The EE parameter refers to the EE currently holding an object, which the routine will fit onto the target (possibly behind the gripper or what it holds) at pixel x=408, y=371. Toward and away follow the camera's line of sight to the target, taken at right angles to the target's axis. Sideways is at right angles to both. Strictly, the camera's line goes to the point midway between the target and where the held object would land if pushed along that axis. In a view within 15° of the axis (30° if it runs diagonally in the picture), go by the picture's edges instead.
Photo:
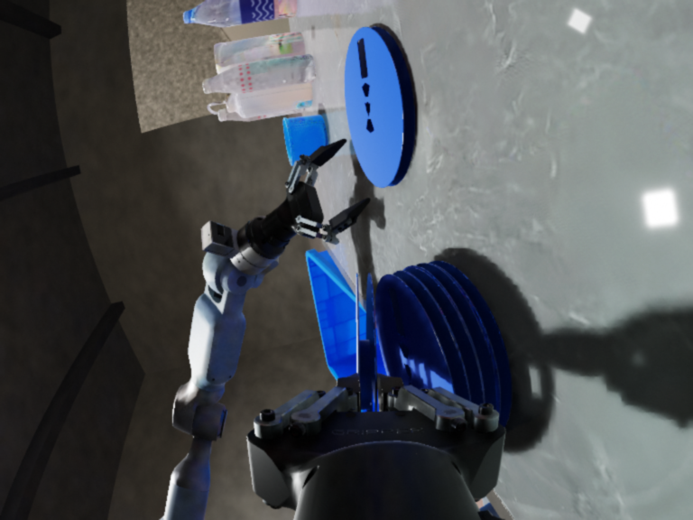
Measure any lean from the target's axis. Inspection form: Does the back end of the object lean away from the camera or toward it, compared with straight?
The back end leans 7° away from the camera.
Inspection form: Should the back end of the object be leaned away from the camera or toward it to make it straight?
The back end should be leaned 7° toward the camera.
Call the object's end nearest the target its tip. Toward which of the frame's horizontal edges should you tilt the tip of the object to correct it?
Toward the top edge
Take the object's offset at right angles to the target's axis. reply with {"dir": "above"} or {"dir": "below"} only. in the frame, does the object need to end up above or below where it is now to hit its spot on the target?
{"dir": "below"}
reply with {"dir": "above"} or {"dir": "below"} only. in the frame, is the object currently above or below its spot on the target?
{"dir": "above"}
